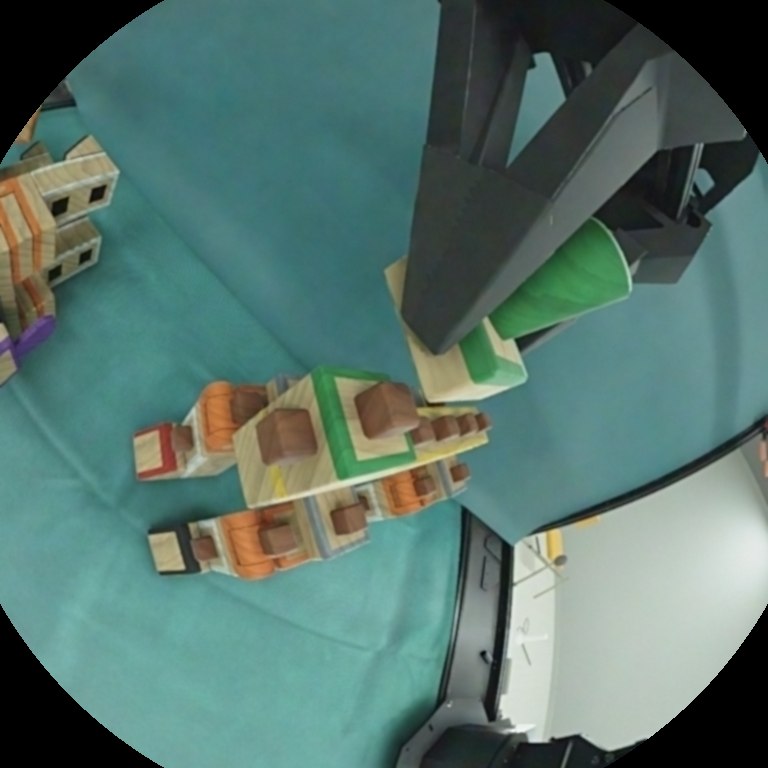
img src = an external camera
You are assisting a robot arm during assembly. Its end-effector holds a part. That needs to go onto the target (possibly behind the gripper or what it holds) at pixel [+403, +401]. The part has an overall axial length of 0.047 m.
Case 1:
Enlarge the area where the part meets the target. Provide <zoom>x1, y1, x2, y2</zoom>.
<zoom>280, 150, 640, 510</zoom>
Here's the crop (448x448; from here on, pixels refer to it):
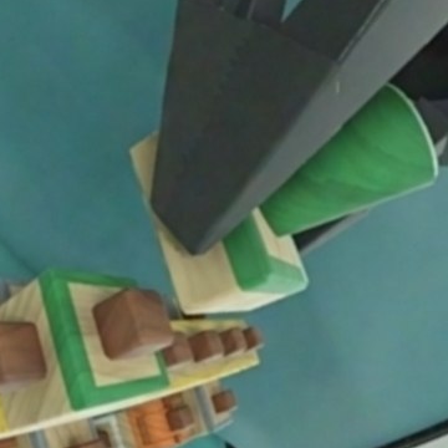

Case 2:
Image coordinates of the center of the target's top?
(154, 313)

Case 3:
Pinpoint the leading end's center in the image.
(193, 238)

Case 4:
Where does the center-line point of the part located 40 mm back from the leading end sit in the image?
(380, 146)

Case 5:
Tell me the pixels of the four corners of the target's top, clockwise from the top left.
(127, 285), (160, 288), (178, 339), (146, 342)

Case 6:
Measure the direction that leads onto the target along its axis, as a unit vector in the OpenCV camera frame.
[-0.73, 0.42, 0.54]

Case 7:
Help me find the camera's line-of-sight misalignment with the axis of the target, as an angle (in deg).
59°

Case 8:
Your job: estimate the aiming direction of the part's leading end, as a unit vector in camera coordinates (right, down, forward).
[-0.75, 0.35, 0.56]

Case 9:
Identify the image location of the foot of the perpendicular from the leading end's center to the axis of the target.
(216, 281)

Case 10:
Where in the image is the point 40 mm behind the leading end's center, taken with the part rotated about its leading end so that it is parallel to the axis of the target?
(372, 134)

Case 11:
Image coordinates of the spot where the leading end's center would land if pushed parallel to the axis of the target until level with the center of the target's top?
(133, 273)

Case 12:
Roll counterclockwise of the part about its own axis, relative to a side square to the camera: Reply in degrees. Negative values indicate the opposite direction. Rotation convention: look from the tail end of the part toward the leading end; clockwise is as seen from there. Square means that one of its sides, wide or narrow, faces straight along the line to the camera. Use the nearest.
-20

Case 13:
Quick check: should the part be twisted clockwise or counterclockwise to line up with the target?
clockwise

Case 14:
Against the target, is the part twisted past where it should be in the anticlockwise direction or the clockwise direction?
anticlockwise

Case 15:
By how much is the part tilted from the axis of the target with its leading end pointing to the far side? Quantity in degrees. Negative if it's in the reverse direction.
1

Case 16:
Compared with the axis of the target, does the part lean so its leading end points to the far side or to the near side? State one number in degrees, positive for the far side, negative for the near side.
1

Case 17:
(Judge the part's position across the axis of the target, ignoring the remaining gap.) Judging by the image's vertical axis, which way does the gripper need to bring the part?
Down

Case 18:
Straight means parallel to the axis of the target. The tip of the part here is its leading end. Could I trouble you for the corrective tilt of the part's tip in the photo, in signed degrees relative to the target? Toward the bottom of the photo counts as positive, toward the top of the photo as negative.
+4°
